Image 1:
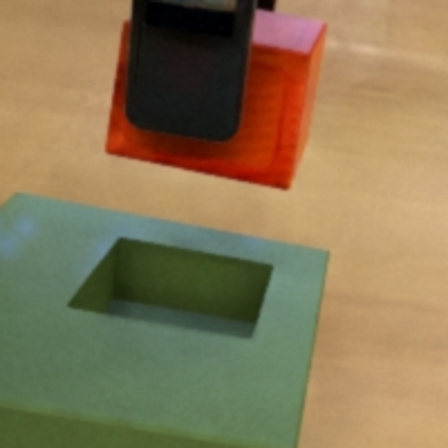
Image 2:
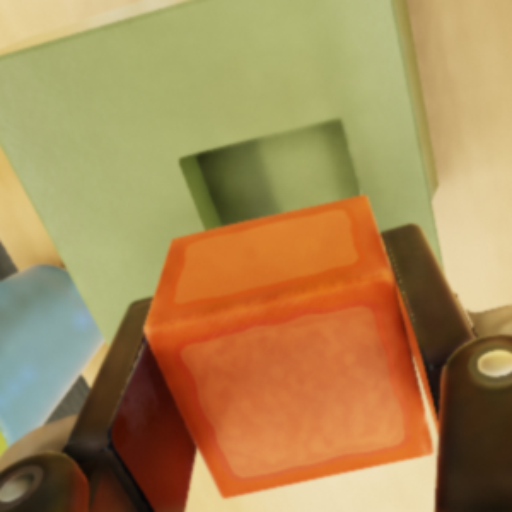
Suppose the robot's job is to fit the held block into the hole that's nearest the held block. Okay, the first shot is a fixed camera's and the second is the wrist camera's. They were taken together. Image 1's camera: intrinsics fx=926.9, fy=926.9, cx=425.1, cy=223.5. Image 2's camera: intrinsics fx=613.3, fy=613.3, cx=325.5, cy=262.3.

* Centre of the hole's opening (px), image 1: (179, 284)
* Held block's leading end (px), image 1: (215, 147)
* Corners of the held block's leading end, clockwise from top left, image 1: (103, 154), (151, 109), (308, 142), (289, 192)
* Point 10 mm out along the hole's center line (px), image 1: (184, 245)
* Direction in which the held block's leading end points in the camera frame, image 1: [-0.22, 0.91, 0.35]
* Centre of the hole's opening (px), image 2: (283, 213)
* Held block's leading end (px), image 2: (294, 298)
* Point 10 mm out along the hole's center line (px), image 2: (282, 231)
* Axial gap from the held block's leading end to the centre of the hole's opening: 34.2 mm
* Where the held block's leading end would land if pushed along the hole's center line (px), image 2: (292, 224)
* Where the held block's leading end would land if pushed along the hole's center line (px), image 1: (195, 284)
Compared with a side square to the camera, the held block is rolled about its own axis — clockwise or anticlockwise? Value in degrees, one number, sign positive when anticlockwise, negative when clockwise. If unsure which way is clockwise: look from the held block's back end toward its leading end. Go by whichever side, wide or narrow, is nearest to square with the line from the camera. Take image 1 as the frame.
-9
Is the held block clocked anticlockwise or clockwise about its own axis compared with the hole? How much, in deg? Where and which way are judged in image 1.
Clockwise, 1°
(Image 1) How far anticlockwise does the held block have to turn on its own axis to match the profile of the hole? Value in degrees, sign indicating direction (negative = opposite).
1
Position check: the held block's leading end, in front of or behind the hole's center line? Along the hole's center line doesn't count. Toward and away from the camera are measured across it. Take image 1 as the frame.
Behind
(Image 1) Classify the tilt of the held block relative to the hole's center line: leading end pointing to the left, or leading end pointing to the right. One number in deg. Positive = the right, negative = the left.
0
